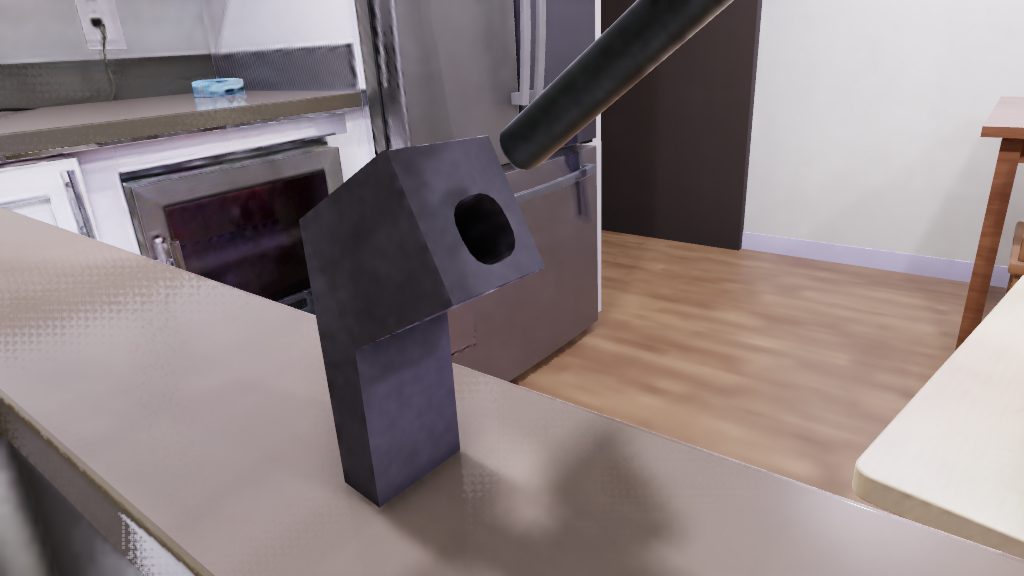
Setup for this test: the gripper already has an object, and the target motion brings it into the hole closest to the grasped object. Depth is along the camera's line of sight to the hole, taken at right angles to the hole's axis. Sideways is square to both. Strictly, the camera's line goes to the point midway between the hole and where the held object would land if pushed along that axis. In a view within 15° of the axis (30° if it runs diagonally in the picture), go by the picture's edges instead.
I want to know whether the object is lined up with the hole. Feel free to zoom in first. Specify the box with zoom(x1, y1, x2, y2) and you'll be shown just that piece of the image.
zoom(330, 0, 690, 360)
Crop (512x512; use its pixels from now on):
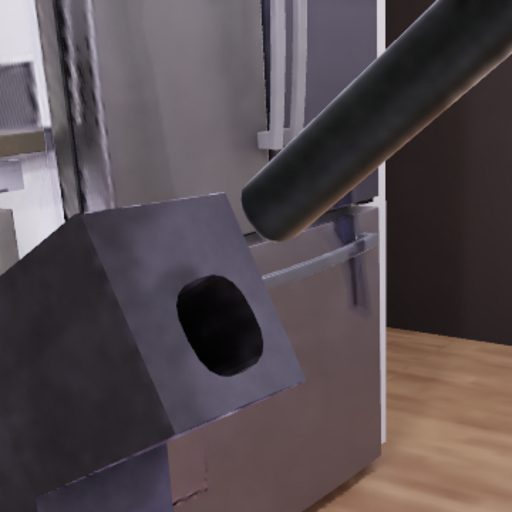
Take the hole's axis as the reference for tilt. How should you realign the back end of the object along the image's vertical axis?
Tilt it down
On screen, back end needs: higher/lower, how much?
Lower, 7°
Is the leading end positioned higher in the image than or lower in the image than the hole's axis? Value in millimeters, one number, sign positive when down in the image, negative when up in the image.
-8.3
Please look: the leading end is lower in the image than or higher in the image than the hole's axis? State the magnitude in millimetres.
8.3 mm higher
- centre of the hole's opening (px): [221, 325]
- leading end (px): [264, 217]
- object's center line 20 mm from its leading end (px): [385, 107]
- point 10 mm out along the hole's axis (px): [275, 295]
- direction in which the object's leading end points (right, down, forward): [-0.60, 0.40, 0.70]
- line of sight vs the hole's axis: 47 deg
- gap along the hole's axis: 14.6 mm
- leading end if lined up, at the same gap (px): [302, 280]
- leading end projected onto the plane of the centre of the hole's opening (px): [186, 268]
